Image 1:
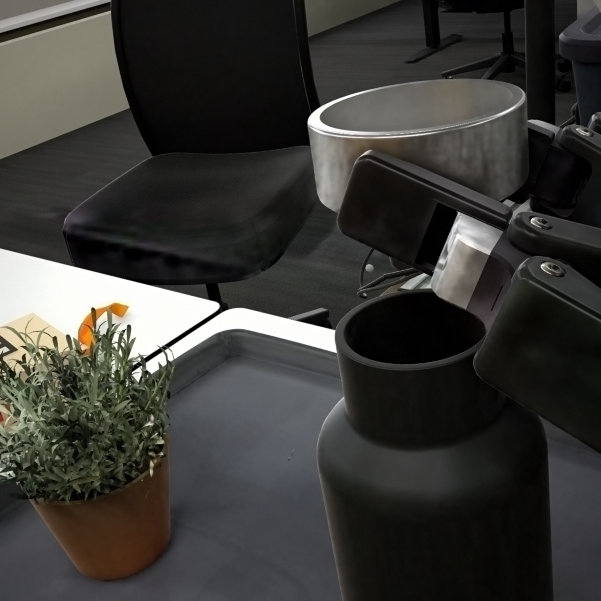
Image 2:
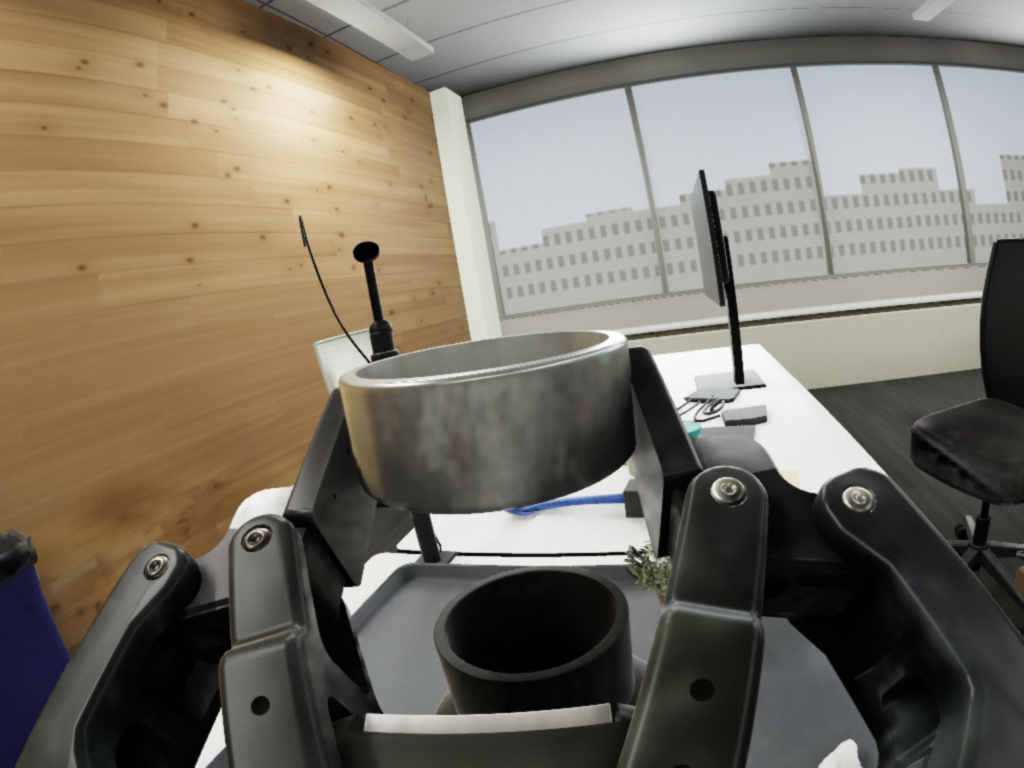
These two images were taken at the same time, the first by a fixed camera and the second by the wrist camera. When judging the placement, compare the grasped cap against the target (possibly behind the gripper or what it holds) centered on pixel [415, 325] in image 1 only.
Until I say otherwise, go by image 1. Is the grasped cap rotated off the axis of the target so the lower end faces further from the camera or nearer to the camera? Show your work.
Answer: If it were straight, the grasped cap would be seen about 70° from end-on
It's seen about 72° from end-on
Its tail end leans 72 - 70 = 2° further from the camera, so its lower end points nearer to the camera
Final answer: nearer
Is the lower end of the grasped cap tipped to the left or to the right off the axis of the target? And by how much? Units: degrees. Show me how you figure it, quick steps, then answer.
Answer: Lower end at [421, 184]
20 mm back along its center line: [414, 111]
If it were straight, that would be at [414, 112]
The difference has a component of 0.7 px to the right
At about 3.89 px/mm, that's 0.7 / 3.89 = 0.2 mm
Its tail end leans asin(0.2 / 20) = 1° that way, so its lower end points to the left
Final answer: left, 1 degree
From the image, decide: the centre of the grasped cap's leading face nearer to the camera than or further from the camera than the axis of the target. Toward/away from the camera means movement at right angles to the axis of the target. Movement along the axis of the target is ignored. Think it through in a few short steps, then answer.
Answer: Image 1: lower end at [421, 184], target at [415, 325]
Image 2: lower end at [497, 457], target at [529, 615]
Let g be the gap along the axis, d the offset away from image 1's camera, and s the offset to the right in image 1
s ≈ 5.8 mm
In image 1 it looks 37.6 mm out along the axis: 0.87 g + 0.49 d - 0.01 s = 37.6
In image 2 it looks -0.3 mm across the axis (right is positive): 0.98 d + 0.21 s = -0.3
Solving: g = 44.2 mm, d = -1.5 mm
Final answer: nearer
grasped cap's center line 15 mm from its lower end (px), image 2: [486, 386]
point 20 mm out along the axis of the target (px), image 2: [516, 546]
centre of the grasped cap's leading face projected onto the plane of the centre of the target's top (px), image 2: [531, 629]
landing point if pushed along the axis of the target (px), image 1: [435, 326]
